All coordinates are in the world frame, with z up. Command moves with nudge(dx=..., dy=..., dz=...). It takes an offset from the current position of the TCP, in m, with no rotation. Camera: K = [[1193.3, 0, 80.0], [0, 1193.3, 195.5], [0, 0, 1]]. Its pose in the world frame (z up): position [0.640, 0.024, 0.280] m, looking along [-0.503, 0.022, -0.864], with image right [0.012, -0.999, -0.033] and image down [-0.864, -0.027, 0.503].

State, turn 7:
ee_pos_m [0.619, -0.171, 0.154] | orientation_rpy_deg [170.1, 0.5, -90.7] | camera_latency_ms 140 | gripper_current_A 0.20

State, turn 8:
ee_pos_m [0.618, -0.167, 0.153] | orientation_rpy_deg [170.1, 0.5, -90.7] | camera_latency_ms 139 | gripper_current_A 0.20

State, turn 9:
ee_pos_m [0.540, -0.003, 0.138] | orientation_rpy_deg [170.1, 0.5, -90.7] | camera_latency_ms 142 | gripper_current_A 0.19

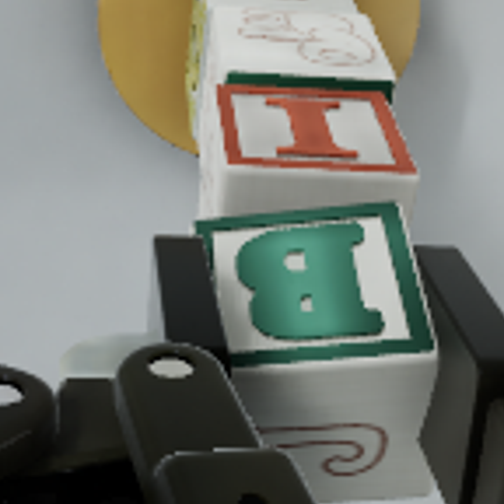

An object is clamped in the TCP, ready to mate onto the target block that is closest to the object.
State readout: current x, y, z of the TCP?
[0.540, -0.003, 0.138]
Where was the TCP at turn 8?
[0.618, -0.167, 0.153]
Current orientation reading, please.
[170.1, 0.5, -90.7]
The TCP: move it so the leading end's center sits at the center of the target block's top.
nudge(dx=0.000, dy=-0.003, dz=-0.007)
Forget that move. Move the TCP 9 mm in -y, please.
nudge(dx=0.000, dy=-0.009, dz=0.000)
